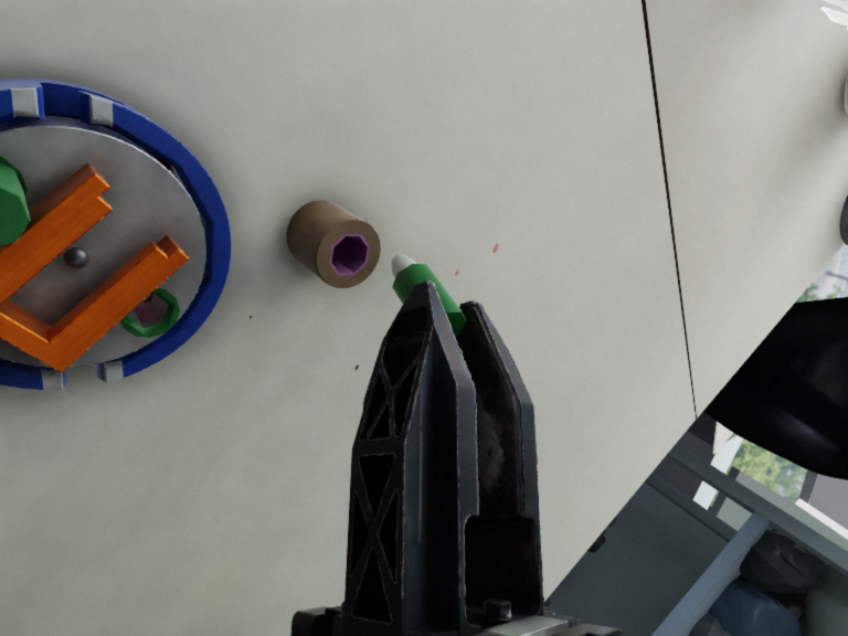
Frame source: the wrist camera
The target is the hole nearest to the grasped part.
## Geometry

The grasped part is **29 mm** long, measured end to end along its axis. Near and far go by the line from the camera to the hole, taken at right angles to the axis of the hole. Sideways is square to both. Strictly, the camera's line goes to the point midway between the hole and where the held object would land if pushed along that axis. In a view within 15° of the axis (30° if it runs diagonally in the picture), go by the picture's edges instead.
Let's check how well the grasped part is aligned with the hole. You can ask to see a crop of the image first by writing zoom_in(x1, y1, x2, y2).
zoom_in(310, 160, 450, 300)
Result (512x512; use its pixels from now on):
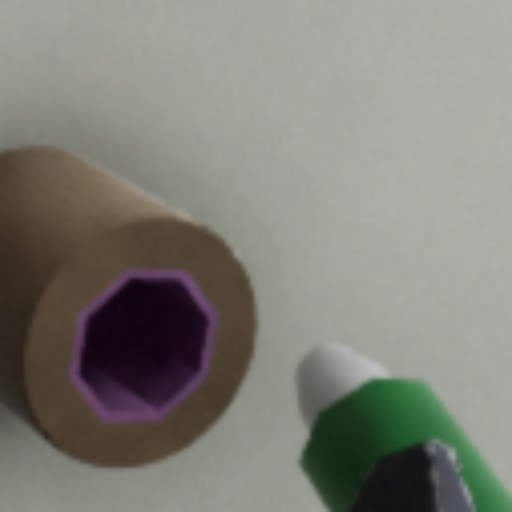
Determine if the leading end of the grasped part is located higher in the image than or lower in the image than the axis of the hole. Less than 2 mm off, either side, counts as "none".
Higher
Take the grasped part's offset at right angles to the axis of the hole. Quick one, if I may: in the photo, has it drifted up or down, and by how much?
Up, 6.4 mm
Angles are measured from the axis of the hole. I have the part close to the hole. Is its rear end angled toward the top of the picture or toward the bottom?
Bottom
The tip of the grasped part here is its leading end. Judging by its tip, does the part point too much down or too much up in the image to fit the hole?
up
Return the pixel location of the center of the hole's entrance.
(144, 346)
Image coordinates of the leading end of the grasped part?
(322, 367)
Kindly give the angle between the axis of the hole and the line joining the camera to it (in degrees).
36
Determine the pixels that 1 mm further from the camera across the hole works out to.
9.8
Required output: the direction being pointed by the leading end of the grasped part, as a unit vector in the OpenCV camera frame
[-0.43, -0.65, 0.63]
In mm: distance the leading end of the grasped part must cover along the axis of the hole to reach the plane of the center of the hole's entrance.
20.8 mm
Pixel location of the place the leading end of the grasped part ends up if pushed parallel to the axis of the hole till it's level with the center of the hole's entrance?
(184, 282)
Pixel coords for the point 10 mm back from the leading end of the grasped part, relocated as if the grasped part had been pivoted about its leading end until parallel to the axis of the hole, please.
(398, 414)
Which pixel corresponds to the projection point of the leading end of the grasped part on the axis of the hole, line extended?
(278, 437)
